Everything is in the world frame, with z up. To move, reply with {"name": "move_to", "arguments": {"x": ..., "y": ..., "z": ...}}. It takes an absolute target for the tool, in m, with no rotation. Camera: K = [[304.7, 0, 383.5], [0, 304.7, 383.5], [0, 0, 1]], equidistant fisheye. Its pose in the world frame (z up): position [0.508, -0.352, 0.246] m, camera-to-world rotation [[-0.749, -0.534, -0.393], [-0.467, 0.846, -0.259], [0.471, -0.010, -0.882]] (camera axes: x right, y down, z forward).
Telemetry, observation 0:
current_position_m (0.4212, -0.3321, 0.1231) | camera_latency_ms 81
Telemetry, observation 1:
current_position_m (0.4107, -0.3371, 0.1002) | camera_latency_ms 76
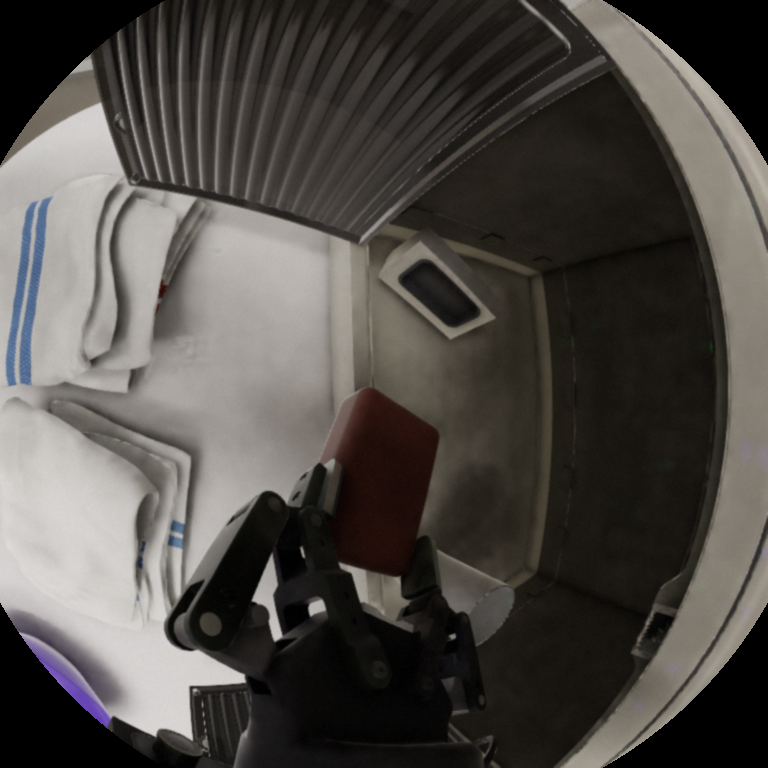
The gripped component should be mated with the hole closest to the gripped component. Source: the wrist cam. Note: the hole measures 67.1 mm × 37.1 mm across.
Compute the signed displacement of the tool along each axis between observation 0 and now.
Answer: (-0.0105, -0.0050, -0.0229)
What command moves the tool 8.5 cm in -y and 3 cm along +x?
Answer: {"name": "move_to", "arguments": {"x": 0.4407, "y": -0.4221, "z": 0.1002}}
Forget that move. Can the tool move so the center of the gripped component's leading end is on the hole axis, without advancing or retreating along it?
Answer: {"name": "move_to", "arguments": {"x": 0.4102, "y": -0.3392, "z": 0.1074}}
